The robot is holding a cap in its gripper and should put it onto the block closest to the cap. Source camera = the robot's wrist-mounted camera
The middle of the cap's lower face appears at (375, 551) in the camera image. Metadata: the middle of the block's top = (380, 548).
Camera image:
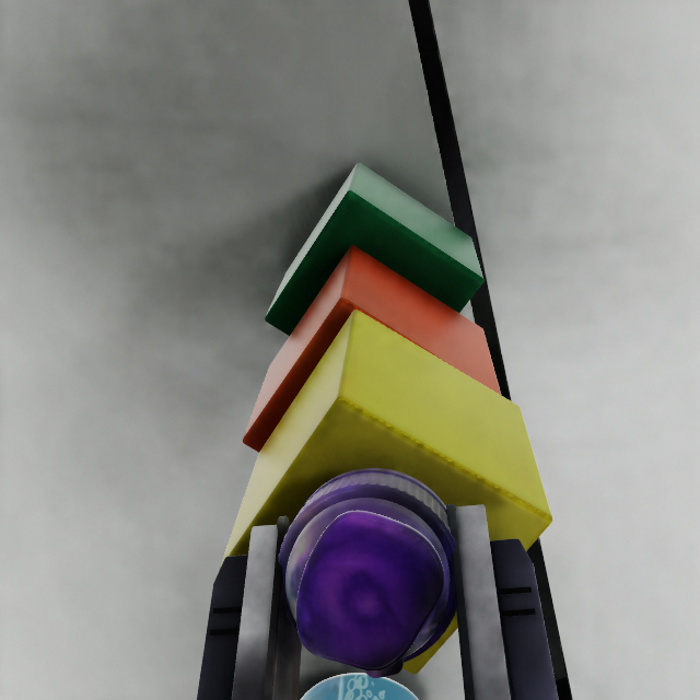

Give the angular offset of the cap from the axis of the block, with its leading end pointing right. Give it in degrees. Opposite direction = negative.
2.8
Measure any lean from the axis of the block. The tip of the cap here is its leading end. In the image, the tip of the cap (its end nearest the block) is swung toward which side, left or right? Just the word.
right
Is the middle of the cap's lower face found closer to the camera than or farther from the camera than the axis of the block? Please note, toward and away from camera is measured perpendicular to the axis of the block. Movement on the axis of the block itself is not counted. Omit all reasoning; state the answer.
Closer
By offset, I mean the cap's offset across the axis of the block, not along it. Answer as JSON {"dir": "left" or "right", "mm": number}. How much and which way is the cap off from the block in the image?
{"dir": "left", "mm": 1.0}
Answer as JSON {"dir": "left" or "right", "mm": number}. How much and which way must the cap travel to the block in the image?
{"dir": "right", "mm": 1.0}
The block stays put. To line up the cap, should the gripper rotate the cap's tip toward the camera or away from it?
Rotate the tip 22.8° toward the camera.
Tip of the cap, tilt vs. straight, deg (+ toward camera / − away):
-22.8°
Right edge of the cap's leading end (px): (460, 558)
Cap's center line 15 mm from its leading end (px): (368, 574)
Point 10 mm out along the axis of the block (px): (378, 581)
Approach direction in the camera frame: [0.07, -0.39, 0.92]
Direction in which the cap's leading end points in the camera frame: [0.10, 0.00, 1.00]
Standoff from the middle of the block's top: 9.2 mm
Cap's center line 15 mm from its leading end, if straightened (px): (371, 606)
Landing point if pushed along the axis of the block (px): (376, 522)
